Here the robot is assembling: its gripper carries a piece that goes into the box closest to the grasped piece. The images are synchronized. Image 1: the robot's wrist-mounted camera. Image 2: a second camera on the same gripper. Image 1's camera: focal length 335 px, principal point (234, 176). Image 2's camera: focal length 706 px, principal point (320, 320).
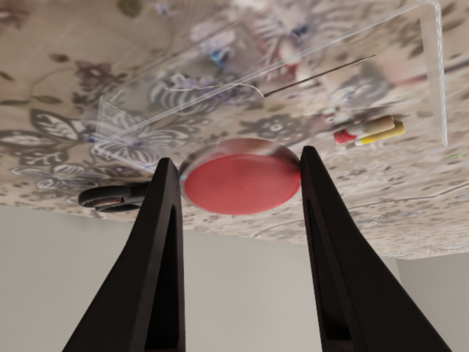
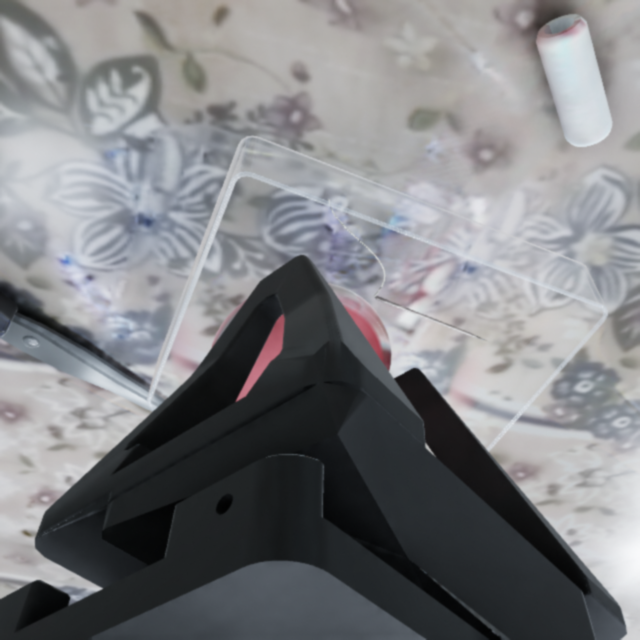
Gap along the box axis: 5.9 mm
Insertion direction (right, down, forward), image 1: [-0.06, -0.93, 0.37]
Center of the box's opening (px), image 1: (282, 147)
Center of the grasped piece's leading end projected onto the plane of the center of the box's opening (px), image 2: (300, 342)
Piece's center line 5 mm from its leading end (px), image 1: (240, 186)
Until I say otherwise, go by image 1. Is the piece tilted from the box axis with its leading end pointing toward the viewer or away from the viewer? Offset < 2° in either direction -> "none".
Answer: Away
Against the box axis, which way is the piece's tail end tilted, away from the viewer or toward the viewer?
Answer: Toward
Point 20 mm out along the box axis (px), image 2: (367, 415)
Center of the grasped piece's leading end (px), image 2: (300, 357)
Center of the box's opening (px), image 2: (364, 362)
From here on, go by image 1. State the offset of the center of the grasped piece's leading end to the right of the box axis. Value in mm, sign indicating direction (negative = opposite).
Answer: -16.9
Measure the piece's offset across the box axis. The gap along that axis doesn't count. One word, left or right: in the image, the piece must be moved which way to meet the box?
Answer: right
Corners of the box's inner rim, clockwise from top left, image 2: (238, 171), (609, 311), (450, 492), (147, 406)
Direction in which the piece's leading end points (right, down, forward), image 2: [-0.16, -0.53, 0.83]
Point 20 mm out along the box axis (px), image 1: (289, 200)
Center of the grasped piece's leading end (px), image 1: (239, 175)
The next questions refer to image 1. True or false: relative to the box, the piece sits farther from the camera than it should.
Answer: True
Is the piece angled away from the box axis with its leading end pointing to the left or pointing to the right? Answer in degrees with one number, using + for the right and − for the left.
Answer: -1
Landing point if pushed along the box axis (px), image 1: (238, 161)
